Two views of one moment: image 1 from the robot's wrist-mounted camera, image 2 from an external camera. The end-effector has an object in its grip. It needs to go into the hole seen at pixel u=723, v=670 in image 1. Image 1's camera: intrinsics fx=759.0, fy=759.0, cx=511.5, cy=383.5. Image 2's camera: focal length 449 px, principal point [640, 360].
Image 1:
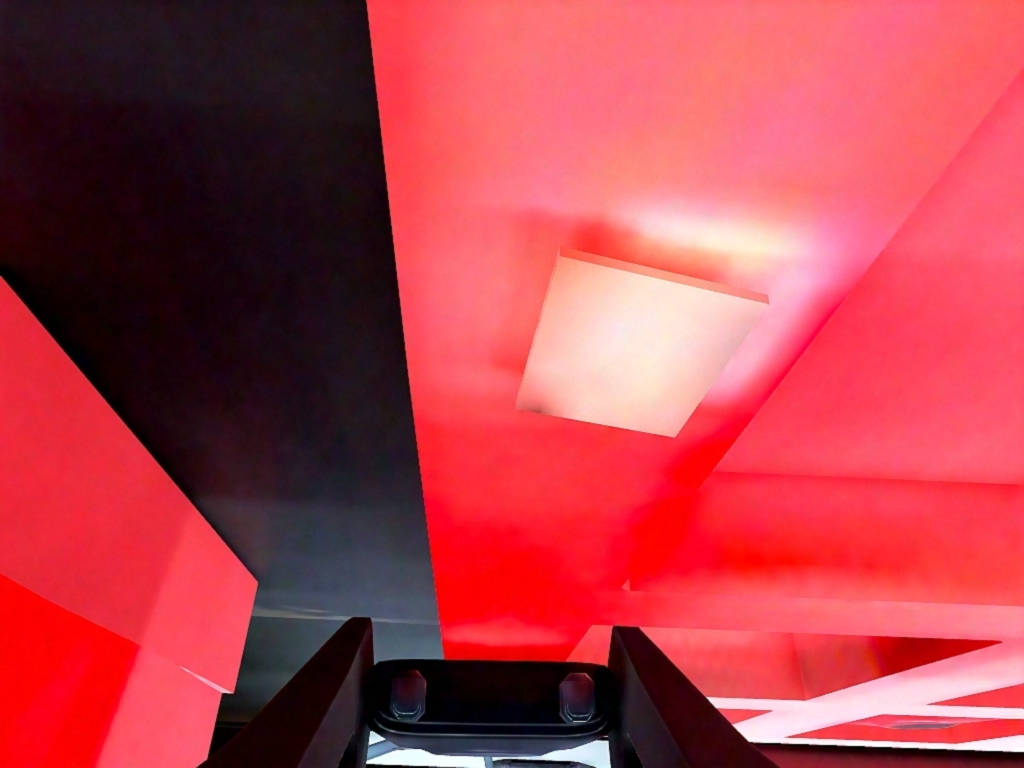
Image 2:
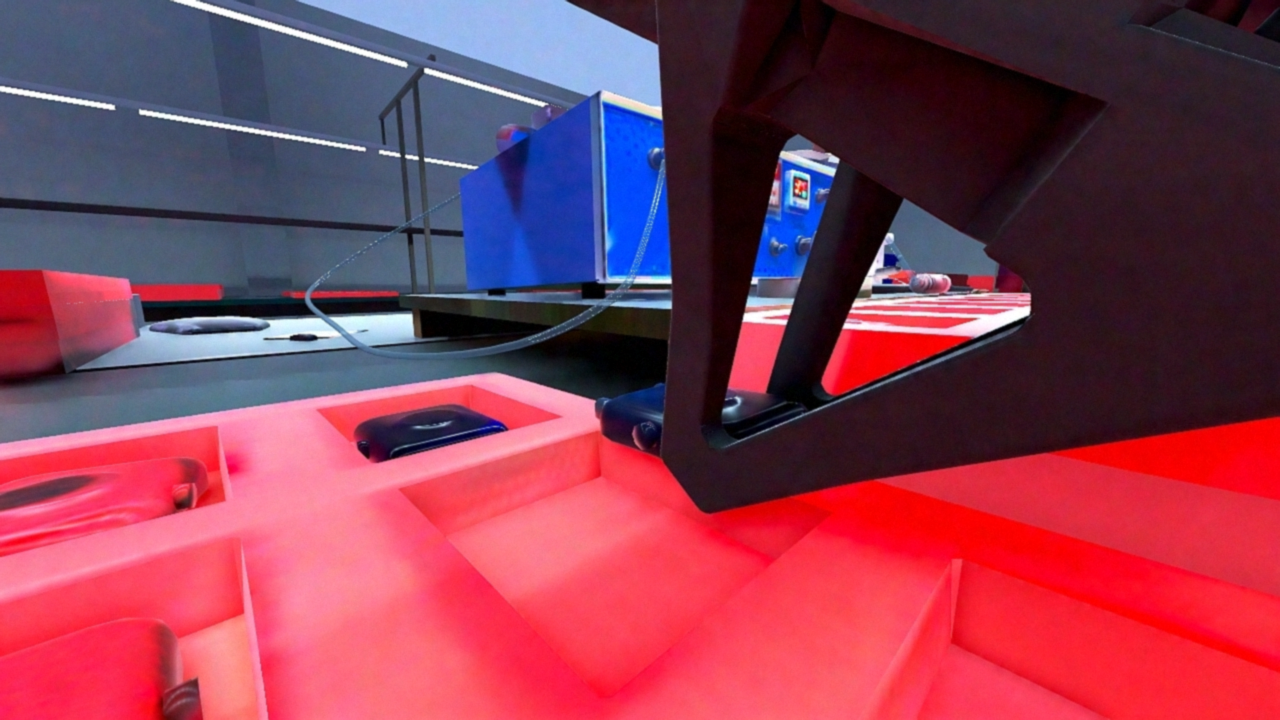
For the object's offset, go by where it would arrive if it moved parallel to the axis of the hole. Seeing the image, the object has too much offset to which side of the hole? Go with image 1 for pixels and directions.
The left
